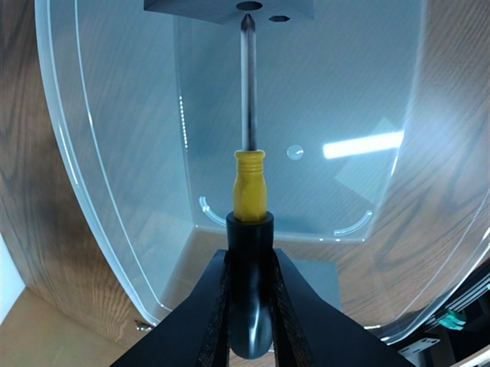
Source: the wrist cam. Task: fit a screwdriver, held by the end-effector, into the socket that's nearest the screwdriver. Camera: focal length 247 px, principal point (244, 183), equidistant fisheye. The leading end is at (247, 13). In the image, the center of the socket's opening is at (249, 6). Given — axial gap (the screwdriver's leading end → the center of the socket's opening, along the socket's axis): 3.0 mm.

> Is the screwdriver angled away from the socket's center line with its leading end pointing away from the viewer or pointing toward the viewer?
away
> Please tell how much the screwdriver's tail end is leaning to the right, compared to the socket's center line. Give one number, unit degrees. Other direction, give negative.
-1
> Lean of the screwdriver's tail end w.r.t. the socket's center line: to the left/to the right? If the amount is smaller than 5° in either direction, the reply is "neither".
neither
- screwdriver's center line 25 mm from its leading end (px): (249, 81)
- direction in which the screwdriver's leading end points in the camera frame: [-0.01, -0.97, -0.23]
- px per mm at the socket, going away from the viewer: 1.0
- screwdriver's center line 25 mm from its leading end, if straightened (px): (250, 82)
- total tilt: 5°
